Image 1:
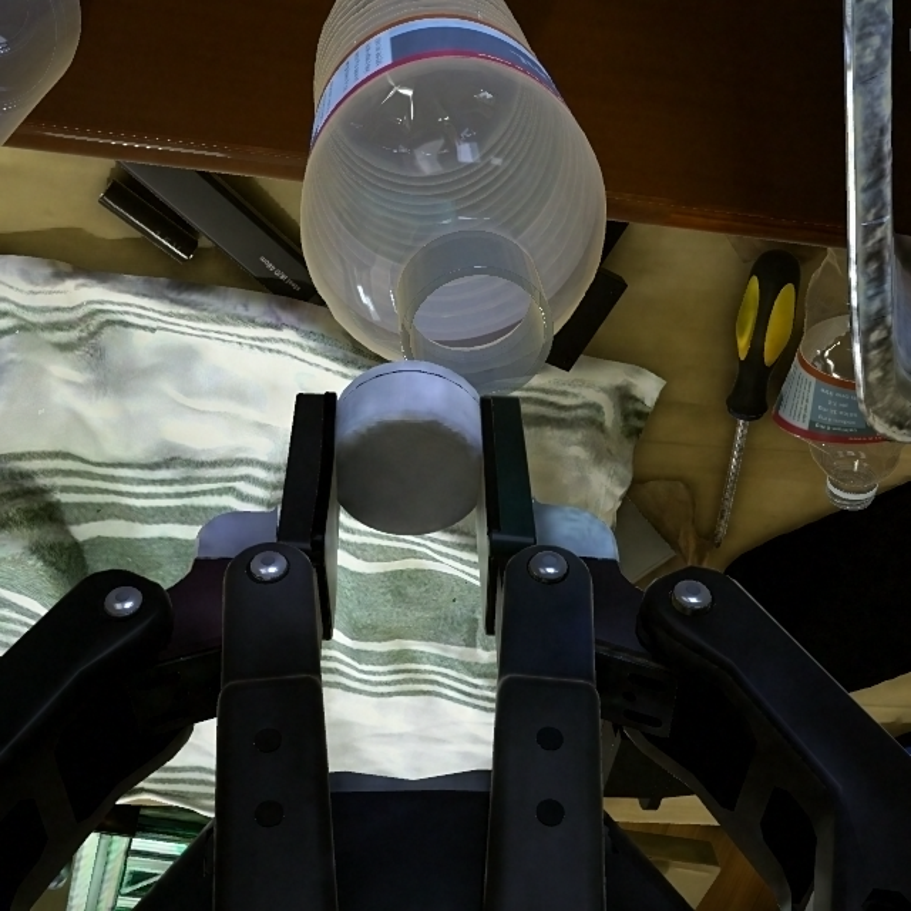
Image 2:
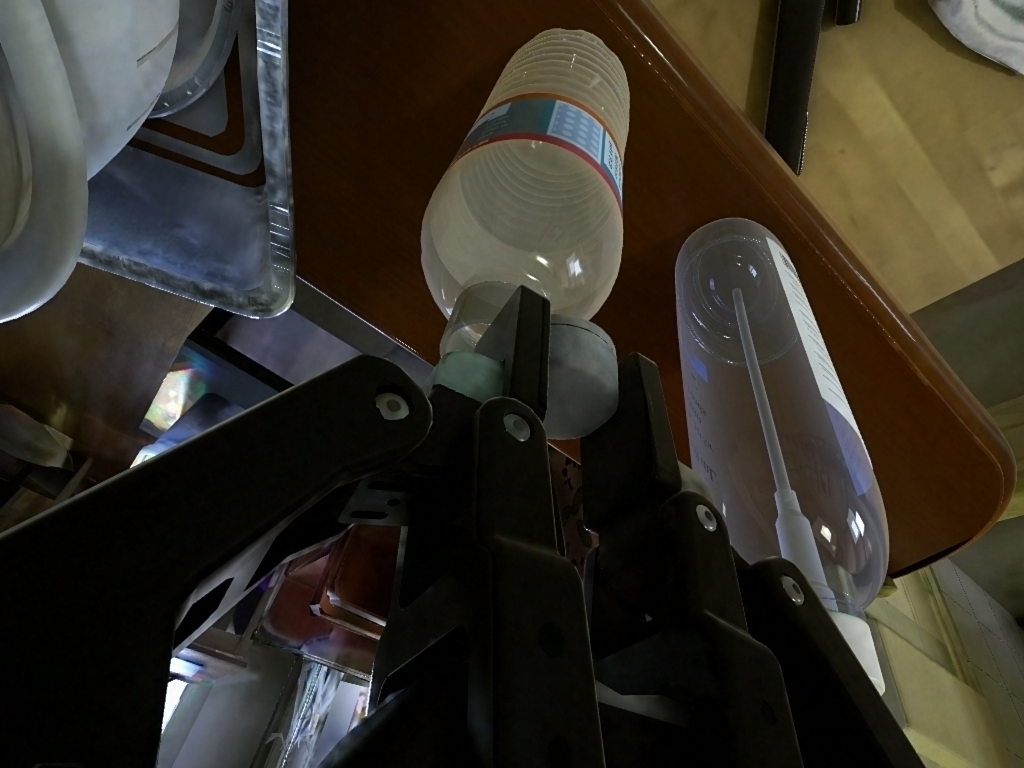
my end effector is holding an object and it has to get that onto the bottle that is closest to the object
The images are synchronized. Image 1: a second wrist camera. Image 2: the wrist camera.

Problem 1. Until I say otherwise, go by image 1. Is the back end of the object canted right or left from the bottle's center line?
left

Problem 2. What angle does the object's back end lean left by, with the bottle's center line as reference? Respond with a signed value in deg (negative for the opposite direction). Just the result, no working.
4

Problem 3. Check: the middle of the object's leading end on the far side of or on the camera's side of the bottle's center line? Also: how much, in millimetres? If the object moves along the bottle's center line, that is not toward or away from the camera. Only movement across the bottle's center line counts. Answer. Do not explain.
13.0 mm to the far side

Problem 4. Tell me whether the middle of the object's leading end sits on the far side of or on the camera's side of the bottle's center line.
far side

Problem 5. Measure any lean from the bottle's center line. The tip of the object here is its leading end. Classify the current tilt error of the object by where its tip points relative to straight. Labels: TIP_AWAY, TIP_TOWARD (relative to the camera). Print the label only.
TIP_TOWARD

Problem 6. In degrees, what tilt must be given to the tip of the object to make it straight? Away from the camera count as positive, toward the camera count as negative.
+2°

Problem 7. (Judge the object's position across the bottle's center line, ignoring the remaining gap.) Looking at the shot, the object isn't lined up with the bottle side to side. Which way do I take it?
Right

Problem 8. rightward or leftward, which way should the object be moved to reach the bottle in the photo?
rightward

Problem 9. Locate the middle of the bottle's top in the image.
(477, 338)

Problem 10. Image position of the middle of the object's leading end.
(409, 424)

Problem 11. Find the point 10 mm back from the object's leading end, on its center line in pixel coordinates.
(408, 458)

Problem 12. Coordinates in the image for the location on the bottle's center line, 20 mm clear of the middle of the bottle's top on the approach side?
(490, 398)

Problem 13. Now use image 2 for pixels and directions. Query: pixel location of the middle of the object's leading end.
(559, 357)

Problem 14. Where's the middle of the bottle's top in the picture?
(489, 359)

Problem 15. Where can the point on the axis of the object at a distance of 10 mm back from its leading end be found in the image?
(557, 387)

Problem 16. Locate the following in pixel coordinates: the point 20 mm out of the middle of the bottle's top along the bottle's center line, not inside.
(472, 419)

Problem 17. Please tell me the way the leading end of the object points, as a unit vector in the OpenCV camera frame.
[0.09, -0.72, 0.69]

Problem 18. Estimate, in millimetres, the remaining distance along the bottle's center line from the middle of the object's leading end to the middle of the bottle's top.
3.2 mm

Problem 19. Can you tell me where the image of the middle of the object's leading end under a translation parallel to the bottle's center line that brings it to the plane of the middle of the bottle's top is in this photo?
(560, 348)

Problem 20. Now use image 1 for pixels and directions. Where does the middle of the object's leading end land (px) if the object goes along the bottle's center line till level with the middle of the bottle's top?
(409, 414)

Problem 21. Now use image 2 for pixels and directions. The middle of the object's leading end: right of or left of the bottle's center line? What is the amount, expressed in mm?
16.5 mm right

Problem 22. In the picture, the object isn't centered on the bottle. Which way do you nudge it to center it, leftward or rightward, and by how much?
Leftward, 16.5 mm

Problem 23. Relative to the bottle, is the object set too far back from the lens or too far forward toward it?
Too far forward toward the lens, 8.9 mm.

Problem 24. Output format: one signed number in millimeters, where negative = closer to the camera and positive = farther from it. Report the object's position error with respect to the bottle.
-8.9
